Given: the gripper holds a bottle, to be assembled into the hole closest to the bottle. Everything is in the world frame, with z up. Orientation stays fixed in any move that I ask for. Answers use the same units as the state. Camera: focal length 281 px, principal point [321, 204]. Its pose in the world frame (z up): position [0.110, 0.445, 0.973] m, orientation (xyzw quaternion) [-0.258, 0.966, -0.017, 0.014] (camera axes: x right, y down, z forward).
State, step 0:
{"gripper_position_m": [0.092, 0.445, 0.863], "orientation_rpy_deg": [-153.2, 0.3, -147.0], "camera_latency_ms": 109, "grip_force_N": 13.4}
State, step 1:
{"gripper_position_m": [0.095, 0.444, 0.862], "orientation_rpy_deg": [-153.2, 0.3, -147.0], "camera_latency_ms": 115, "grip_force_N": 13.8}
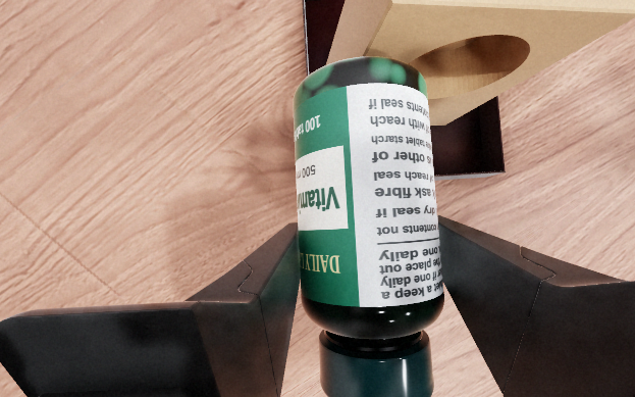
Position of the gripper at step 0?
[0.092, 0.445, 0.863]
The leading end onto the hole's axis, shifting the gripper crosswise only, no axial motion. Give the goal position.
[0.060, 0.421, 0.852]
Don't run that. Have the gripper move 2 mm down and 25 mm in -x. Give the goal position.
[0.070, 0.444, 0.860]
